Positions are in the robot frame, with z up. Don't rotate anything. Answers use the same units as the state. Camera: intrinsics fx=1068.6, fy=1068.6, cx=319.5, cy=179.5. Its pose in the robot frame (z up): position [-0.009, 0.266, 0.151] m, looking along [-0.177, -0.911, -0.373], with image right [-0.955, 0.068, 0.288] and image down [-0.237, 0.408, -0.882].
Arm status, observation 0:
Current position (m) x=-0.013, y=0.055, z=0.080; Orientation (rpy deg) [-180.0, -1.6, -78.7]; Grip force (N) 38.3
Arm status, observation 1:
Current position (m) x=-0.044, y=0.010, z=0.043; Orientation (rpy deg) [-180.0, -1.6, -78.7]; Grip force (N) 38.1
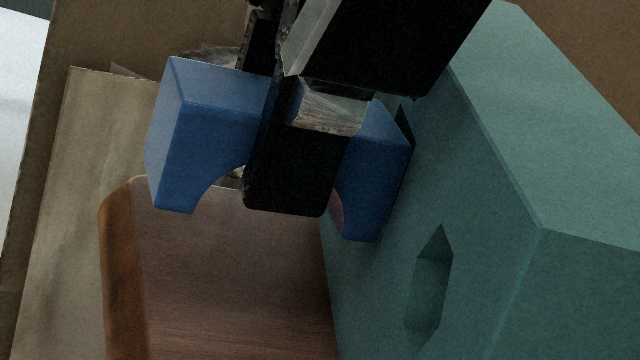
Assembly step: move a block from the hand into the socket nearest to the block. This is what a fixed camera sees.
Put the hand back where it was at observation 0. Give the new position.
x=-0.013, y=0.055, z=0.080
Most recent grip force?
38.1 N
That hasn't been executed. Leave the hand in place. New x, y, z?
x=-0.044, y=0.010, z=0.043
